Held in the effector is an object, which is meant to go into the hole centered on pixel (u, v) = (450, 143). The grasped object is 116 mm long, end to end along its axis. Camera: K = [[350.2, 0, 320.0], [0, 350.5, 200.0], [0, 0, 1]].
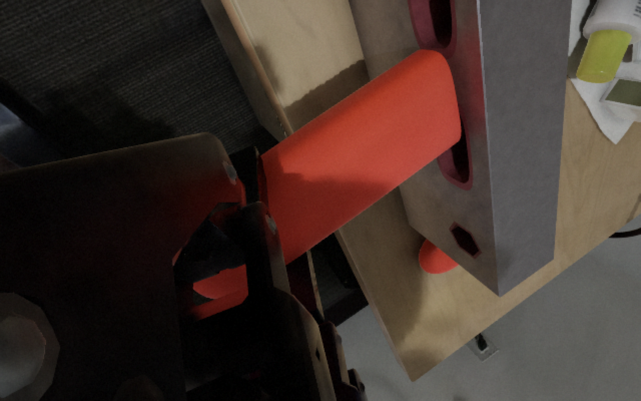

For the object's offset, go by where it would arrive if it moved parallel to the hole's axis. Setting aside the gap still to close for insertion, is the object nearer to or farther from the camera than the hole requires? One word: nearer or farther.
nearer
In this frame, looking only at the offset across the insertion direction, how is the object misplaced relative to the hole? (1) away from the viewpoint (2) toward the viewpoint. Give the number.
2
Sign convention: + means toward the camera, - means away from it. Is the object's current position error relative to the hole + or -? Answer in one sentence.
The error is +.
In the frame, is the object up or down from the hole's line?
It's up from the line in the frame.
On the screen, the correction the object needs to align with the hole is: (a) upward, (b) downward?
(b) downward
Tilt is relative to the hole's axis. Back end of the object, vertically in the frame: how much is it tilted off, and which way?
4.4°, down
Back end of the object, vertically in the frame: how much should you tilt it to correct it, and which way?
4.4°, up
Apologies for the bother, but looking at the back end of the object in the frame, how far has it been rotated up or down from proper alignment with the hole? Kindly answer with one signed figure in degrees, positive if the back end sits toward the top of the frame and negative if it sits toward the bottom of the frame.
-4.4°
